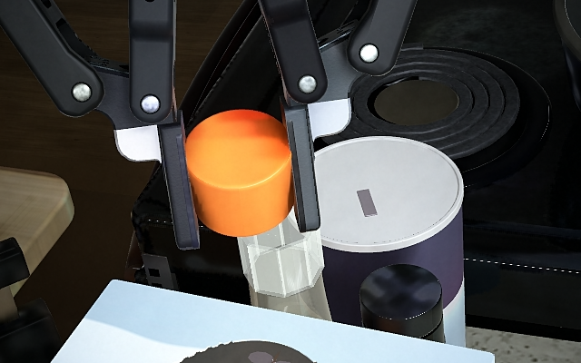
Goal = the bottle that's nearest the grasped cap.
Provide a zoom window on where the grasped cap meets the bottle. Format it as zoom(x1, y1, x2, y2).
zoom(130, 60, 390, 320)
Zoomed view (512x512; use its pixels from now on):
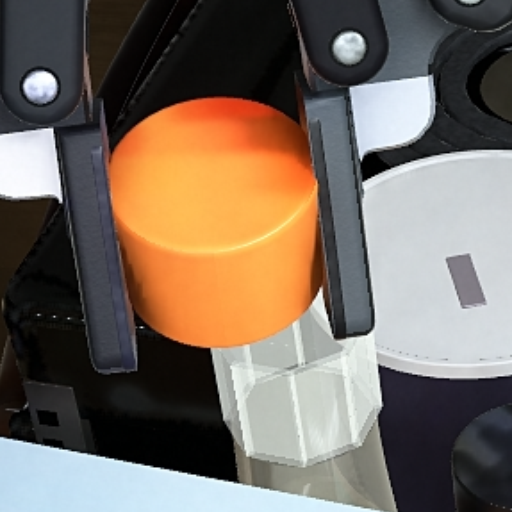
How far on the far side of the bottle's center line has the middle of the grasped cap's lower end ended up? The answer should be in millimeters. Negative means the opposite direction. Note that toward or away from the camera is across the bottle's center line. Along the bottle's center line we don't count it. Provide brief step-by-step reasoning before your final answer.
Bottom at (224, 272), bottle at (289, 323)
Gap along the axis ≈ 13.2 mm
Pushed straight on, it lands at (236, 339)
Its miss has a component of 7.3 px to the near side
Scale that way ≈ 4.0 px/mm
Offset = 7.3 / 4.0 = 1.8 mm
So: -1.8
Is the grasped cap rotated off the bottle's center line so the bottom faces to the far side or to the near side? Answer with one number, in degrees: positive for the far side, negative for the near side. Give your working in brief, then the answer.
Bottom at (224, 272)
20 mm back along its center line: (212, 183)
If it were straight, that would be at (206, 165)
The difference has a component of 16.0 px to the near side
At about 3.87 px/mm, that's 16.0 / 3.87 = 4.1 mm
Its rear end leans asin(4.1 / 20) = 12° that way, so its bottom points to the far side
So: 12
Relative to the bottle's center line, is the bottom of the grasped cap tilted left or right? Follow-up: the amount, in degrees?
2 degrees left
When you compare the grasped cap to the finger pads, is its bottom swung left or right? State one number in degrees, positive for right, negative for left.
0
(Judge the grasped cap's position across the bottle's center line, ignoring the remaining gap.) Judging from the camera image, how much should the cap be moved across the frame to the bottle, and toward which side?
8.5 mm toward the right
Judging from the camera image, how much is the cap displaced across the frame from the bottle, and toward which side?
8.5 mm toward the left
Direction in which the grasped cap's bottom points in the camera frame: [0.06, 0.66, 0.75]
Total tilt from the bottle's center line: 12 degrees
